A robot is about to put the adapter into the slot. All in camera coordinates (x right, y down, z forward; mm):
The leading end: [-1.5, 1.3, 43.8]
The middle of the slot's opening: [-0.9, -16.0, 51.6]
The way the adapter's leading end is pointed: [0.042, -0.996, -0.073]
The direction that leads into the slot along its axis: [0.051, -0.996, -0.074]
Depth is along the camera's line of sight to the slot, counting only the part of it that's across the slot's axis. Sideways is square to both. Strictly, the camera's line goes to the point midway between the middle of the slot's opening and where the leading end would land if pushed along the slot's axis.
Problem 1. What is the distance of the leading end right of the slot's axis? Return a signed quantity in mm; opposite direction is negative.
0

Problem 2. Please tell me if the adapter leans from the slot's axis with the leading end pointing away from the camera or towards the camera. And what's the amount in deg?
0°

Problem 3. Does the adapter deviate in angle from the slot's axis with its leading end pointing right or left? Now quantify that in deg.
left, 1°

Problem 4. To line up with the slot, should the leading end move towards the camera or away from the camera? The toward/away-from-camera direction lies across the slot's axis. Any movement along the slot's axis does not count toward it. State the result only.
away
